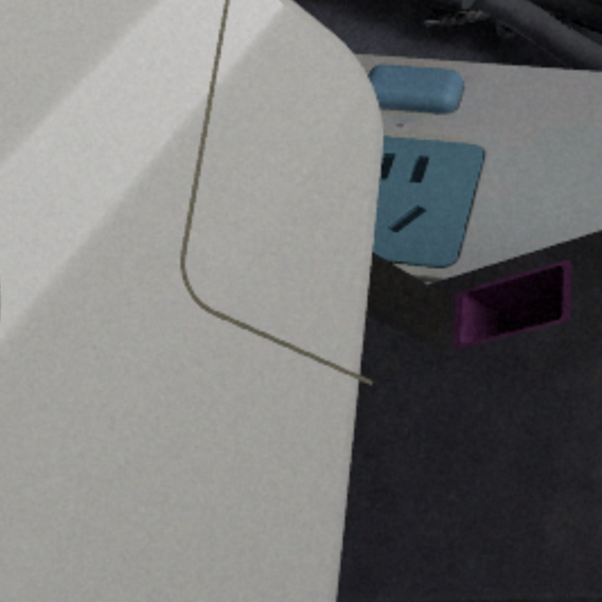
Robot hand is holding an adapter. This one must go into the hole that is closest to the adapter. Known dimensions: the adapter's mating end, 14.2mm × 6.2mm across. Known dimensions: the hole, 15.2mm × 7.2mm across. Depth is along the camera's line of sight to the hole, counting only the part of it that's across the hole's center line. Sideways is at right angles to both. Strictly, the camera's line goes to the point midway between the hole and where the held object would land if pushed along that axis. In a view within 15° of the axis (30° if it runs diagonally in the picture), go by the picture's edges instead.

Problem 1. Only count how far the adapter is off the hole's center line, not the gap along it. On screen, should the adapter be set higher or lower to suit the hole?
higher
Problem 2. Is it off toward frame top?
No
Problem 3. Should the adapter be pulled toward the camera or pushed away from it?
pushed
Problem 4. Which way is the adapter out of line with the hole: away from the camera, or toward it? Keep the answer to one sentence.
It is out of line toward the camera.
